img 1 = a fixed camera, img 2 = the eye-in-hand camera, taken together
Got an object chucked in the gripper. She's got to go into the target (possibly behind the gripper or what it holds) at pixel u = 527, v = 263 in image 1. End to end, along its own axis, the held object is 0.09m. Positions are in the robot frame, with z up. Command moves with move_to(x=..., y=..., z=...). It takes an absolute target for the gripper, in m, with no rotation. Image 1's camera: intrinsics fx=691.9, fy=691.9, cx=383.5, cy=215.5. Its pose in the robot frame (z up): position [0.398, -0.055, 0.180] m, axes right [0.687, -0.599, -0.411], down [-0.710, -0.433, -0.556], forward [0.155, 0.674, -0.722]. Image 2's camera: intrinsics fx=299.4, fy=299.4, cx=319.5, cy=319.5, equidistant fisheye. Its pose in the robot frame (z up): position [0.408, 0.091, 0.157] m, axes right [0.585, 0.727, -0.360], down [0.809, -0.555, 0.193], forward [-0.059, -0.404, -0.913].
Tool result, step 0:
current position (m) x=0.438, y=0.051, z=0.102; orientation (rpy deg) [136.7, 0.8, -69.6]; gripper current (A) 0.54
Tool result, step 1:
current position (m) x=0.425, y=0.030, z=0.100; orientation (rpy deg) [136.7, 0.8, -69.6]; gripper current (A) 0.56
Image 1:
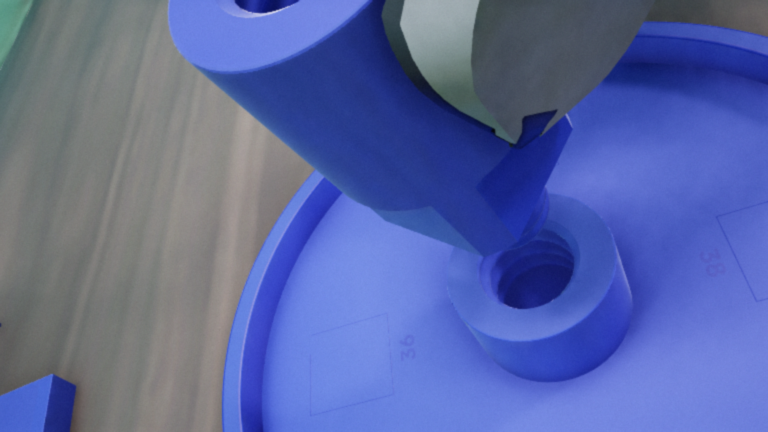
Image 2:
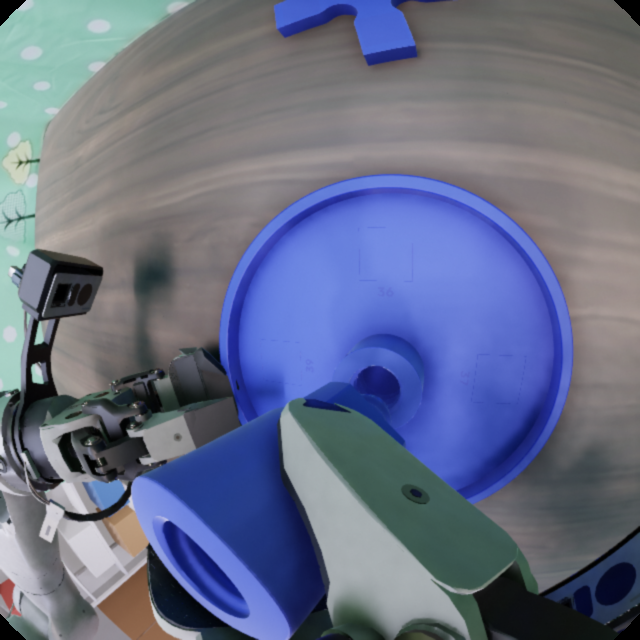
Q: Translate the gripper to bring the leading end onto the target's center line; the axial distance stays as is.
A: move_to(x=0.423, y=0.029, z=0.100)
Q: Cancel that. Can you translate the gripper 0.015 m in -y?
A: move_to(x=0.425, y=0.015, z=0.100)
